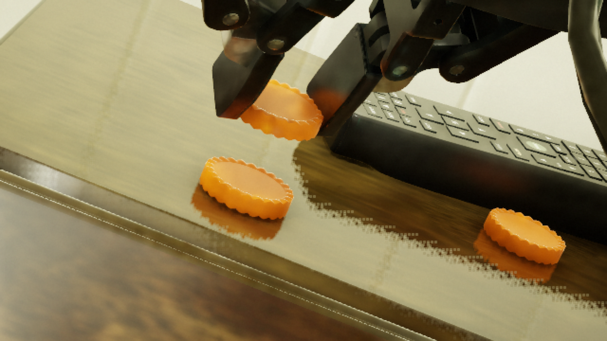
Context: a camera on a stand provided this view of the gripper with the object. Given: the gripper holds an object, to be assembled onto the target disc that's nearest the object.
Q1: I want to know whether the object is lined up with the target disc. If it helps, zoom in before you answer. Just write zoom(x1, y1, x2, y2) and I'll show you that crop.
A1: zoom(160, 40, 340, 220)
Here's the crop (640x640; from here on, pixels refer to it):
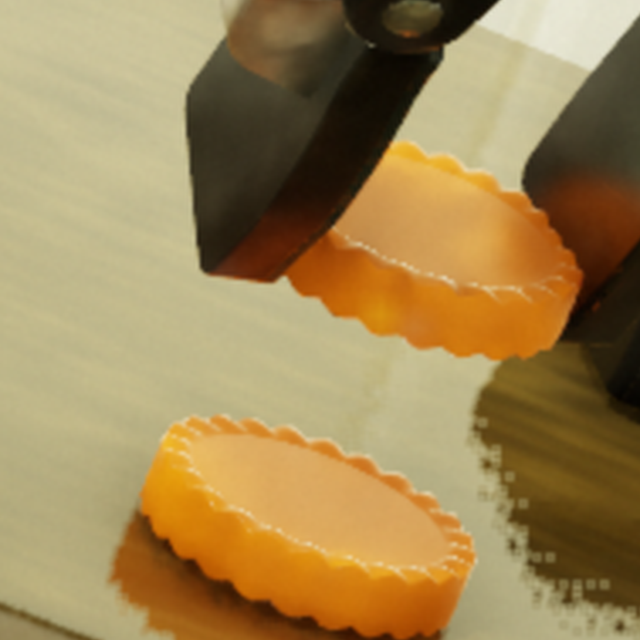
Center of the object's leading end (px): (401, 274)
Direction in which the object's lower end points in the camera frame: [-0.35, 0.84, 0.41]
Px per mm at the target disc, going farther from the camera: 3.5
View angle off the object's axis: 67°
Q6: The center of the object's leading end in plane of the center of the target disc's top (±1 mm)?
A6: No
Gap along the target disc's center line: 23 mm
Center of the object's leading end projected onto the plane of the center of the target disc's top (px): (312, 484)
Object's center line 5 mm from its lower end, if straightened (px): (420, 227)
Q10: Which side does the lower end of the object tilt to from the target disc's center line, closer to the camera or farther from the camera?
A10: Farther
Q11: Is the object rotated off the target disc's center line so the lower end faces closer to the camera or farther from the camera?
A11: Farther
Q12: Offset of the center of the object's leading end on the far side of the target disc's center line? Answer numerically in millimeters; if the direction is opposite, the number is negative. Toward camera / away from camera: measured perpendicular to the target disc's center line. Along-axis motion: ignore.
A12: 1
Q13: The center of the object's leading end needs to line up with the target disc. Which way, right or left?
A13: Right
